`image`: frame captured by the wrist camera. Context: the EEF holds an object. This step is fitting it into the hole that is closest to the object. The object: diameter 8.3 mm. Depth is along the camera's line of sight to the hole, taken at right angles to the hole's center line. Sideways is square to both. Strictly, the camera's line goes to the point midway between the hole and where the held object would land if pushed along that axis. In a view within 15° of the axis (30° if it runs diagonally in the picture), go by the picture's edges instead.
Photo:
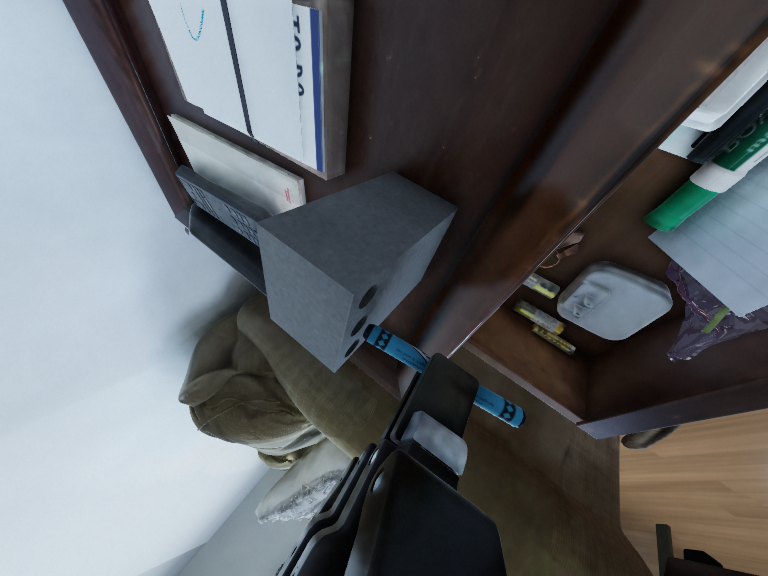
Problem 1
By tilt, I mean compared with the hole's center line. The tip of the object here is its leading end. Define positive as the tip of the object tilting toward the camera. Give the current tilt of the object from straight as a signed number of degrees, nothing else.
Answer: 9

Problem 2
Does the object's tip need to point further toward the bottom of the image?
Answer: No
